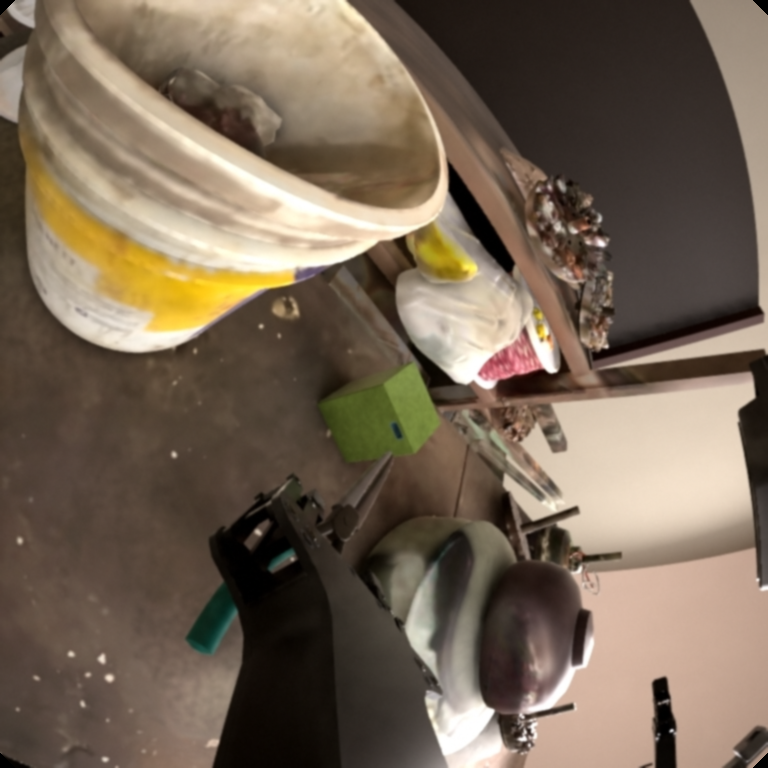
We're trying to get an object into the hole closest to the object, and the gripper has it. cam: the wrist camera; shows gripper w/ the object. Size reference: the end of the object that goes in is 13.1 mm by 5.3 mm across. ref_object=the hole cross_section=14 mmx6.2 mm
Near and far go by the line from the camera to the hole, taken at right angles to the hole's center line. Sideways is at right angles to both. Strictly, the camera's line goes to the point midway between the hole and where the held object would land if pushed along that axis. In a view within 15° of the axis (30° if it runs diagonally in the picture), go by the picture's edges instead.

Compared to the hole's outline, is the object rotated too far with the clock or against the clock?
against
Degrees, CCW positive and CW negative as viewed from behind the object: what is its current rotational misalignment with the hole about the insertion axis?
9°
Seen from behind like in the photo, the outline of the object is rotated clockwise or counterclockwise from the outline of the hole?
counterclockwise
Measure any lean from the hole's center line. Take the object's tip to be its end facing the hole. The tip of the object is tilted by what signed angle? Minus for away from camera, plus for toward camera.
-14°
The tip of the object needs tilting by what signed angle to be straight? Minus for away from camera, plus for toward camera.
+14°
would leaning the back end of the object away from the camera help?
yes
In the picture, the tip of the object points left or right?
left
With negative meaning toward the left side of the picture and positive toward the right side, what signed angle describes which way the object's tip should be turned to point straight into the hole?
+5°
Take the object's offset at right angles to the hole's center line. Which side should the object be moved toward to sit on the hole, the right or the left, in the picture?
left
